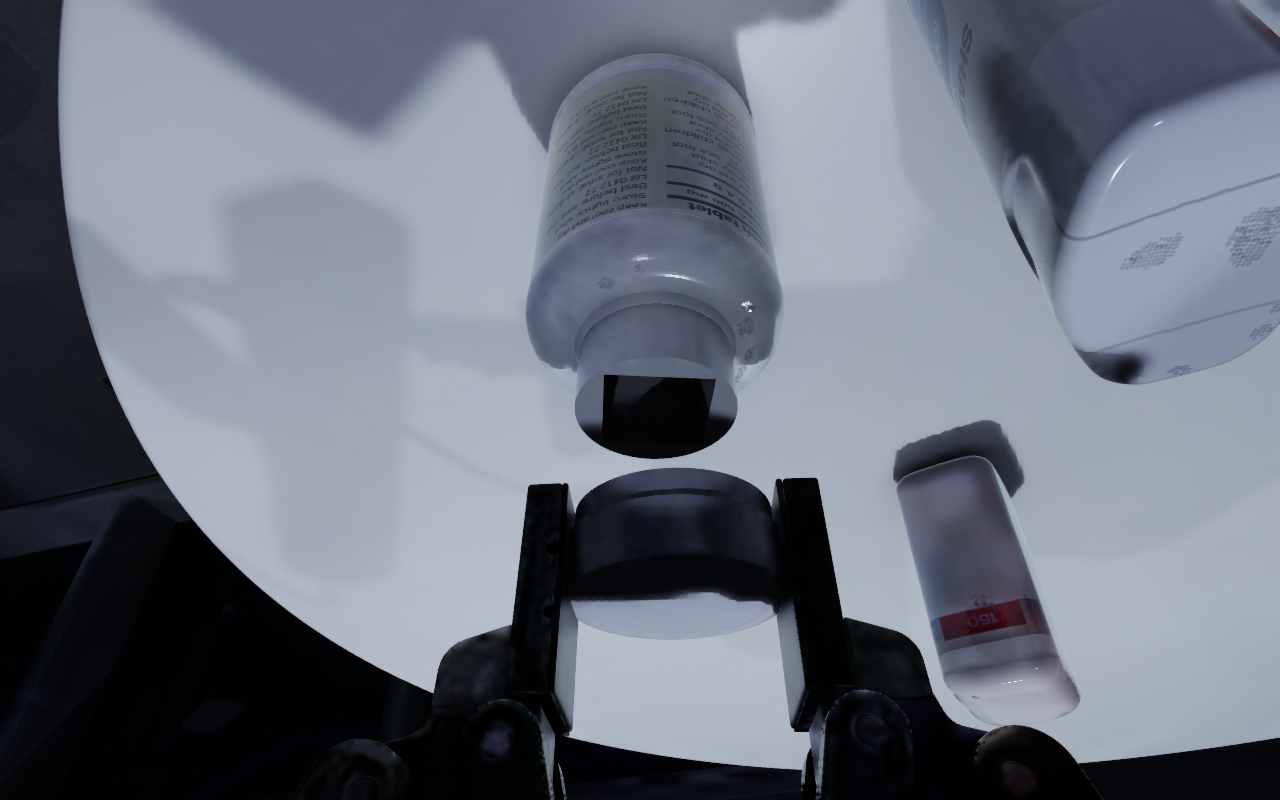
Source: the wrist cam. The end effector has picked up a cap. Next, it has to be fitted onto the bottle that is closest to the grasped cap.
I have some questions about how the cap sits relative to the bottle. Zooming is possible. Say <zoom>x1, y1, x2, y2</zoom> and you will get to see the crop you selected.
<zoom>420, 270, 820, 670</zoom>
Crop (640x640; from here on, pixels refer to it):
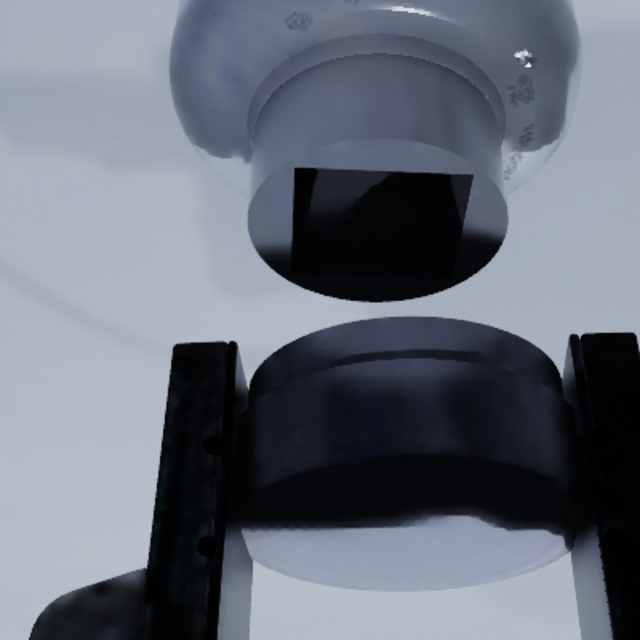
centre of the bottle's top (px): [377, 227]
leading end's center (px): [404, 396]
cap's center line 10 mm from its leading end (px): [407, 477]
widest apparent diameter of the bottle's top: 262 px
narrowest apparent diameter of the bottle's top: 163 px
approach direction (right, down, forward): [0.00, -0.77, 0.64]
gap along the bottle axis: 2.0 cm
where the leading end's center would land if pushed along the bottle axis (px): [400, 259]

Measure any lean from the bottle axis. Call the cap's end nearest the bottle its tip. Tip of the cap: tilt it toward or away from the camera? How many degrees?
Away, 3°

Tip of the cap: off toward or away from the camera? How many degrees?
Toward, 3°

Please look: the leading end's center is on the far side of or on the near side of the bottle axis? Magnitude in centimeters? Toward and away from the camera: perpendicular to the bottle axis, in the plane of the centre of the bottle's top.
0.7 cm to the far side
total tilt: 3°
